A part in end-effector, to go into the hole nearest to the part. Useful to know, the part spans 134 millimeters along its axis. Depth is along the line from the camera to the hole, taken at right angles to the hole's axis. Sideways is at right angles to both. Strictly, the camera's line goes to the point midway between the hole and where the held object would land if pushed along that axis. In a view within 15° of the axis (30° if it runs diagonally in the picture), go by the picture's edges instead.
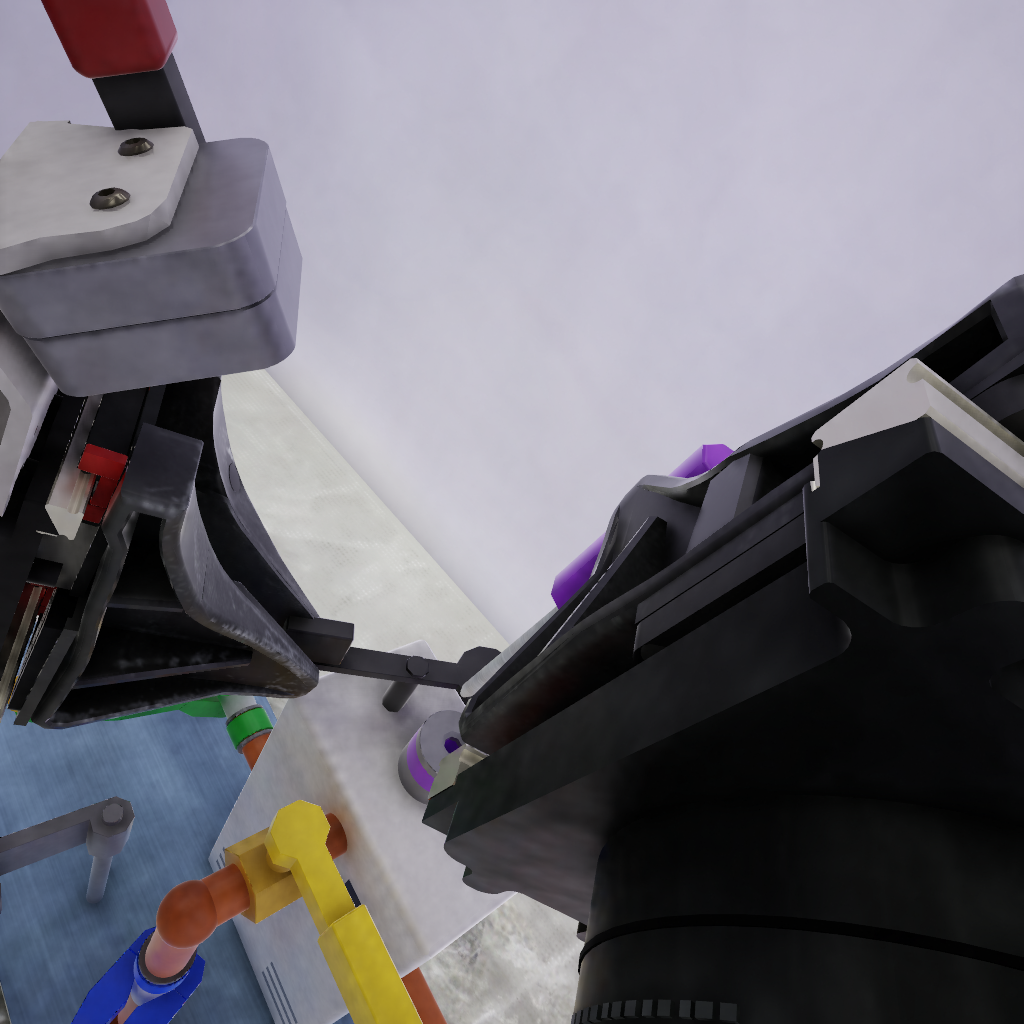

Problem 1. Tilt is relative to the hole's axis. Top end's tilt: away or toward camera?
toward
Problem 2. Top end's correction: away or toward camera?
away
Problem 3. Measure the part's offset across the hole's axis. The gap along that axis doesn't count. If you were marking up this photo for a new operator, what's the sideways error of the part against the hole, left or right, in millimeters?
Left, 9 mm
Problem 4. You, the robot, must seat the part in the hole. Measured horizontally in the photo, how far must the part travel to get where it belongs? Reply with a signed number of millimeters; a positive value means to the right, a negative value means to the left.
+9 mm
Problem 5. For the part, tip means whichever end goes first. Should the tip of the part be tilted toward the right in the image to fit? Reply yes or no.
yes
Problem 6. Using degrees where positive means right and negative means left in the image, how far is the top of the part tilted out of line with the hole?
7°
